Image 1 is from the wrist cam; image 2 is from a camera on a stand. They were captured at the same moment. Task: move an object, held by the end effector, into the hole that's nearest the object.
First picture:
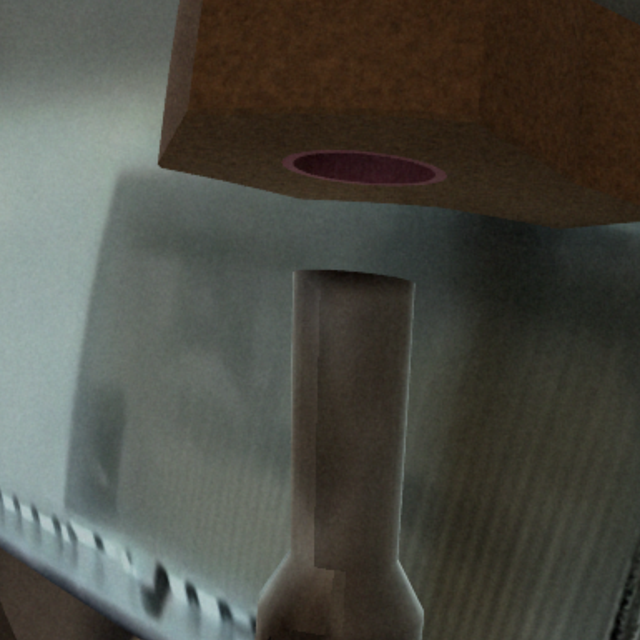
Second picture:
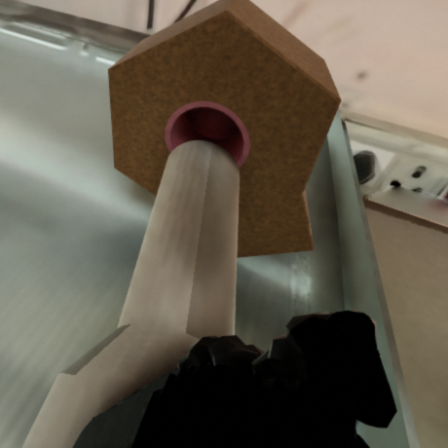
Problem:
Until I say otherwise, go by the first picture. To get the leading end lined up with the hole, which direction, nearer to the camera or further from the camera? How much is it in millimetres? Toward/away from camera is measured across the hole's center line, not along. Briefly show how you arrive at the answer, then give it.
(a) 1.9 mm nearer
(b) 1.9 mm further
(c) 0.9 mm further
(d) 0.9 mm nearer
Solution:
The first picture: leading end at [354, 274], hole at [364, 169]
The second picture: leading end at [202, 172], hole at [206, 141]
Let g be the gap along the axis, d the offset away from the first picture's camera, and s the offset to the right in the first picture
s ≈ 0.0 mm
In the first picture it looks 14.7 mm out along the axis: 0.98 g + 0.22 d = 14.7
In the second picture it looks 6.8 mm out along the axis: 0.53 g + 0.71 d + 0.45 s = 6.8
Solving: g = 15.4 mm, d = -1.9 mm
So: b
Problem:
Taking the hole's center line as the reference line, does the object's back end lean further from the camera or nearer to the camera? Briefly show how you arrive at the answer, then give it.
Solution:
If it were straight, the object would be seen about 86° from end-on
It's seen about 83° from end-on
Its back end leans 86 - 83 = 3° nearer to the camera, so its leading end points further from the camera
So: Nearer
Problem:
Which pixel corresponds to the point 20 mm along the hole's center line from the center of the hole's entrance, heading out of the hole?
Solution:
[351, 307]
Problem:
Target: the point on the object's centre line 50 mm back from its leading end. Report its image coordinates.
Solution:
[325, 625]
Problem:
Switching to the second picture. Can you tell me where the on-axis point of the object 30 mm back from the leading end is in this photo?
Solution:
[175, 288]
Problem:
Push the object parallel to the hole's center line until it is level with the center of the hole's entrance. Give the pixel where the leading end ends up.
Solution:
[212, 137]
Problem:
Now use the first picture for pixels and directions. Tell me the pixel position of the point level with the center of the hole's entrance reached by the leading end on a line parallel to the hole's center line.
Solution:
[364, 166]
